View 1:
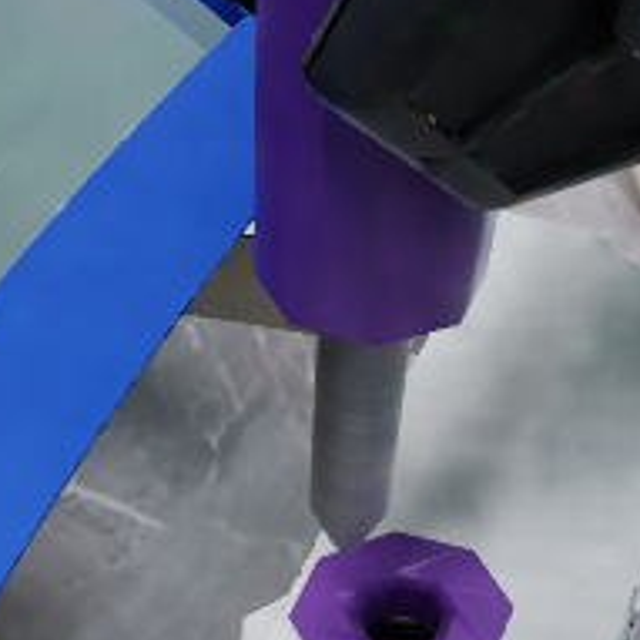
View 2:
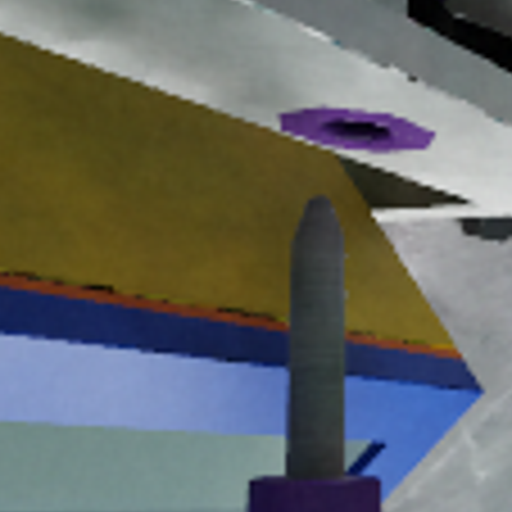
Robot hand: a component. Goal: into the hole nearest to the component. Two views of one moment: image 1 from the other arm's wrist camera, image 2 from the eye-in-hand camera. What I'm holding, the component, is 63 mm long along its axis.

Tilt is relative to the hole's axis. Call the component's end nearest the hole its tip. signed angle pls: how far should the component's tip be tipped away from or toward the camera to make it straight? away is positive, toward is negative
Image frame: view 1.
-5°

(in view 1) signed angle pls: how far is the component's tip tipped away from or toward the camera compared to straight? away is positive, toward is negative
+5°

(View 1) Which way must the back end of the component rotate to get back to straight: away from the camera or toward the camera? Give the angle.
Away from the camera, 5°

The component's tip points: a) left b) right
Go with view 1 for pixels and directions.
a

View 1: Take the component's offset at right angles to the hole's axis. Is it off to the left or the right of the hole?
left

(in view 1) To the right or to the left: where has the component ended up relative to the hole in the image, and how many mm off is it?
To the left, 4.3 mm

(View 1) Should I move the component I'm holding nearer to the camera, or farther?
I should move it nearer.
